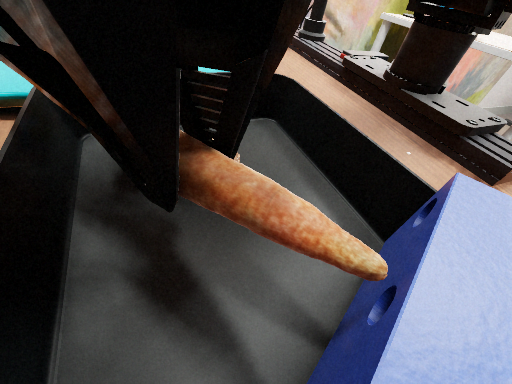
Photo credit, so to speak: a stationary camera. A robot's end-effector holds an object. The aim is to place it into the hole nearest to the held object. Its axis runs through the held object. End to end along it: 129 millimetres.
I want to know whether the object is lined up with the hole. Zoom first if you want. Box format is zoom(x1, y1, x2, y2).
zoom(220, 100, 470, 350)
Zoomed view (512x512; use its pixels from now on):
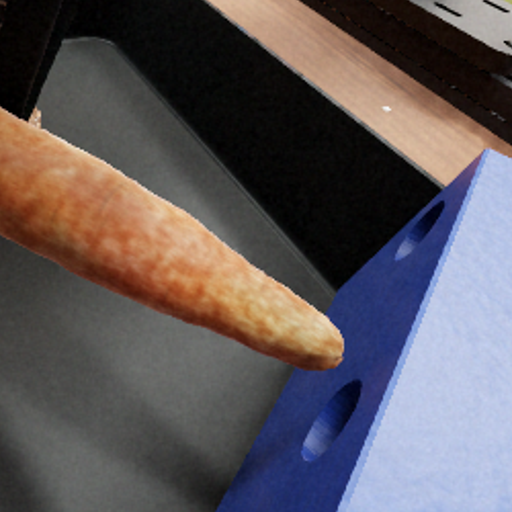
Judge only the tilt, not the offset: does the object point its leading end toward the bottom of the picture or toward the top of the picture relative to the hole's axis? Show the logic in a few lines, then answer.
Leading end at (343, 359)
50 mm back along its center line: (55, 204)
If it were straight, that would be at (75, 172)
The difference has a component of 37.4 px toward the bottom of the picture
At about 5.52 px/mm, that's 37.4 / 5.52 = 6.8 mm
Its rear end leans asin(6.8 / 50) = 8° that way, so its leading end points toward the top of the picture
=> up
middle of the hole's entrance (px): (330, 419)
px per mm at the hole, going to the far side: 2.1
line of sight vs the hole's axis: 77 degrees
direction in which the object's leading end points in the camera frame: [0.82, 0.42, -0.38]
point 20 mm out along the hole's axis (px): (207, 326)
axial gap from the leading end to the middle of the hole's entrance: 3.2 mm
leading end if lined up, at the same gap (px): (309, 403)
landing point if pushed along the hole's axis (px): (366, 374)
